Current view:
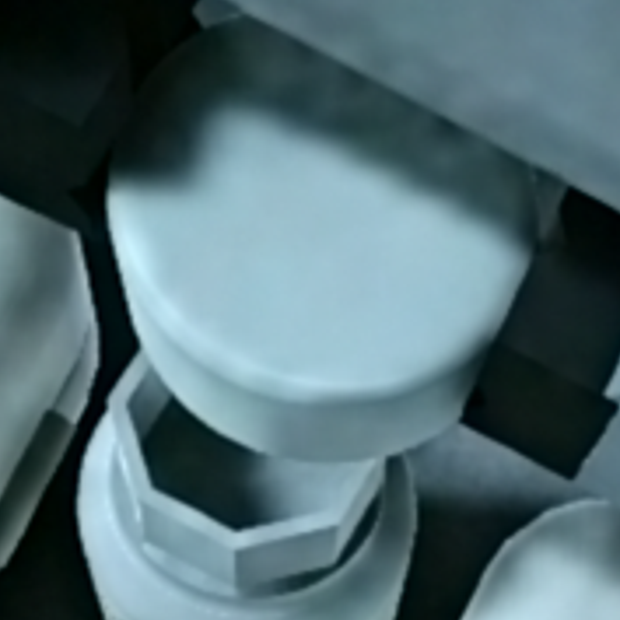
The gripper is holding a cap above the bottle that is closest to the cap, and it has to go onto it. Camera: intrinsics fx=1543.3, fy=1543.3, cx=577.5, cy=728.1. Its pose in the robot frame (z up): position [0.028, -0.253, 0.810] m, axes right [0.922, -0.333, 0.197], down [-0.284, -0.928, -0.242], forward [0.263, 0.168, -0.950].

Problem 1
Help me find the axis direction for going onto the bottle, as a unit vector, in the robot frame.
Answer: [0.00, 0.00, -1.00]

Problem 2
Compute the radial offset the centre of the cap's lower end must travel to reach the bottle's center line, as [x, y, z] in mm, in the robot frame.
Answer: [-6.3, -0.9, 0.0]

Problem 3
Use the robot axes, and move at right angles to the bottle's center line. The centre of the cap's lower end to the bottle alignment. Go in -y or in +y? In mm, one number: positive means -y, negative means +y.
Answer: 0.9

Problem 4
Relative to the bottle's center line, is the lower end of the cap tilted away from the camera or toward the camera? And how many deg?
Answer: Away, 6°

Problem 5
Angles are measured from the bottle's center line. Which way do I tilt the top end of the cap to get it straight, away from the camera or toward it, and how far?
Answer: Away from the camera, 6 degrees

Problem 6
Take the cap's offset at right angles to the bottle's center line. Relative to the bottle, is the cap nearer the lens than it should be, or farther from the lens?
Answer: Farther

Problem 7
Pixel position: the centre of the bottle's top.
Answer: (249, 420)

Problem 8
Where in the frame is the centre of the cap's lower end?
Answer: (324, 282)

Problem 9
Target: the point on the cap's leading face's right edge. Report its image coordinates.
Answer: (513, 297)

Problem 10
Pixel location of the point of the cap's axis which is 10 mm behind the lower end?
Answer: (327, 221)

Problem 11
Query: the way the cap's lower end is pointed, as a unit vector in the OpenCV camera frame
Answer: [-0.18, 0.15, 0.97]

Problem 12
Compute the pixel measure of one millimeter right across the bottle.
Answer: 11.6

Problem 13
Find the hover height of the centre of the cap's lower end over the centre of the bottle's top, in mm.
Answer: 19.6 mm

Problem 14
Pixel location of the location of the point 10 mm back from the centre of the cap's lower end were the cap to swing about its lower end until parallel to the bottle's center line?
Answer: (330, 209)

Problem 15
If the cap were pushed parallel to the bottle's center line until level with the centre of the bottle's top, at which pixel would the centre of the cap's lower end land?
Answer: (315, 395)

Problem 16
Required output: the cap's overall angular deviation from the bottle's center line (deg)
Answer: 6°
